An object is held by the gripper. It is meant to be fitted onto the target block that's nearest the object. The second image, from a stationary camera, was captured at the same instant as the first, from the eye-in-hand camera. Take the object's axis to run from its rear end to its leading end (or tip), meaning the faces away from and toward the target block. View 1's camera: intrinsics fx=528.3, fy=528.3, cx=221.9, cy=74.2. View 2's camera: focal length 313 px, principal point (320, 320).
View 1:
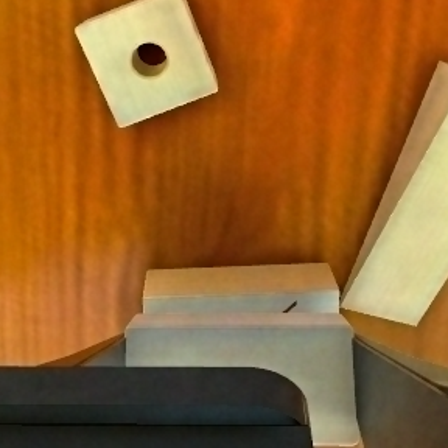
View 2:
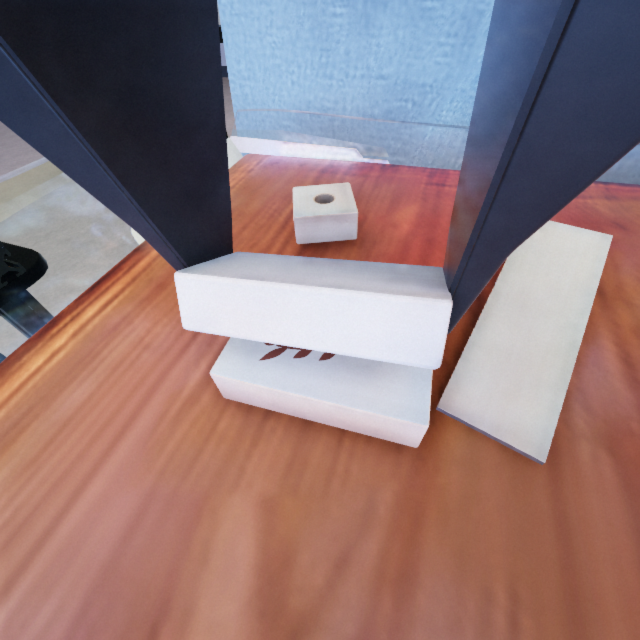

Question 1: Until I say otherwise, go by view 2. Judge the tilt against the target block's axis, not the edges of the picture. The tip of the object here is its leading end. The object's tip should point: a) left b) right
b

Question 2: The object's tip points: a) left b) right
a

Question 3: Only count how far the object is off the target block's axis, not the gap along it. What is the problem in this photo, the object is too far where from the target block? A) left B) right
A

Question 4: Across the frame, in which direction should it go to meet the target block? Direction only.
right

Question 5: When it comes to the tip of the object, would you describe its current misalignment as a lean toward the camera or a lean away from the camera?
Toward

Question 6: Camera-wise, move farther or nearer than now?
Nearer

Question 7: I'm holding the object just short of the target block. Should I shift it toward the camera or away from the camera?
I should shift it toward the camera.

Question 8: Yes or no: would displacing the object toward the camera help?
Yes
